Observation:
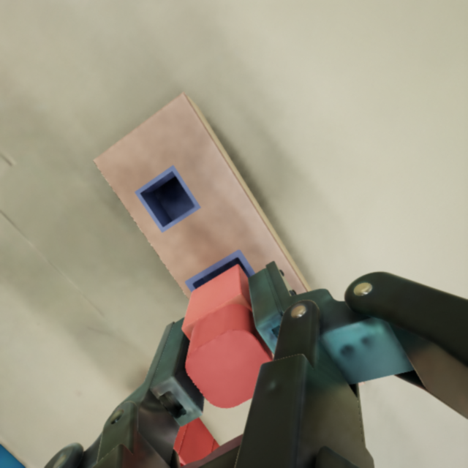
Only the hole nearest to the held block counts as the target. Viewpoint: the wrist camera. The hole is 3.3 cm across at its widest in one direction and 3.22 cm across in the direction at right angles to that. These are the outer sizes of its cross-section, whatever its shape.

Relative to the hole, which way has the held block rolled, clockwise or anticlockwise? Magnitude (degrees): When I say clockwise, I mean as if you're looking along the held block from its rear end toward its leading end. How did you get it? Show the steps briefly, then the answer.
Across its leading end, its midline runs from [206, 313] to [253, 286]
Matched to the hole, that would run from [207, 313] to [253, 285]
So it's rolled about 1° clockwise
Answer: Clockwise, 1°
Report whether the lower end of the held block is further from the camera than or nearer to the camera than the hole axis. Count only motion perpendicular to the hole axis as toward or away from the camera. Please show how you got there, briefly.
Leading end at [229, 299], hole at [229, 293]
Gap along the axis ≈ 5.0 mm
Pushed straight in, it lands at [230, 296]
Its miss has a component of 2.1 px further from the camera
Scale that way ≈ 1.58 px/mm
Offset = 2.1 / 1.58 = 1.3 mm
Answer: Further
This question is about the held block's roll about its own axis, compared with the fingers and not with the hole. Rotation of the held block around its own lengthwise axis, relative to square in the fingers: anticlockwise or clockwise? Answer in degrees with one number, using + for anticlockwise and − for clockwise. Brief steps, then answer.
Across its leading end, its midline runs from [206, 313] to [253, 286]
Square in the fingers, that would run from [207, 313] to [253, 285]
So it's rolled about 1° clockwise
Answer: -1
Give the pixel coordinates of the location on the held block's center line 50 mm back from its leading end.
[230, 355]
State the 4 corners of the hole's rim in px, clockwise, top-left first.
[191, 283], [237, 256], [268, 303], [222, 328]
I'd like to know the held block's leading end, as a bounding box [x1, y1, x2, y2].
[191, 263, 267, 334]
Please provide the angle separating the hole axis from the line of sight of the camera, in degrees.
25°
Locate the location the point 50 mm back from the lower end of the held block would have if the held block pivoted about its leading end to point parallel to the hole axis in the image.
[215, 354]
